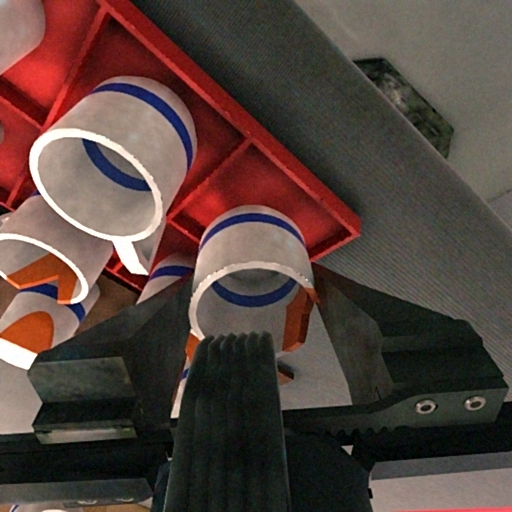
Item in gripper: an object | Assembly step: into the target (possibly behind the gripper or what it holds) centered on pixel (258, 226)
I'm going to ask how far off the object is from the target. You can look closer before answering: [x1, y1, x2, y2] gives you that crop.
[130, 50, 430, 350]
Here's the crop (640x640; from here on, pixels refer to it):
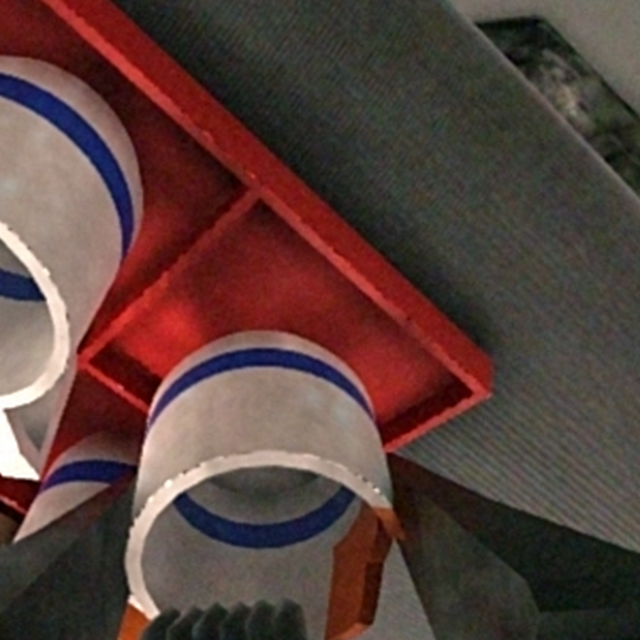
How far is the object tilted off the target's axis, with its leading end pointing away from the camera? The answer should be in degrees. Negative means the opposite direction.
15
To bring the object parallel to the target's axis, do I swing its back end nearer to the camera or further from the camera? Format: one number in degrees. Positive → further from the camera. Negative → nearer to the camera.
15
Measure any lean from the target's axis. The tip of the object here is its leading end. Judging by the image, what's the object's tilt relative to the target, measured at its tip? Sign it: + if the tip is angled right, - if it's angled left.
-9°
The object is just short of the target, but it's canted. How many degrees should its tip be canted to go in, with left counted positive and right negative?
-9°
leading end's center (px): [260, 414]
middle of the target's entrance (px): [273, 377]
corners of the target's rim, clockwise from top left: [86, 362], [260, 196], [476, 393], [282, 504]
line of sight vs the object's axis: 32 degrees
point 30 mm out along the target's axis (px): [251, 458]
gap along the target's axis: 14 mm
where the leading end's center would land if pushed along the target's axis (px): [270, 378]
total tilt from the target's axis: 18 degrees
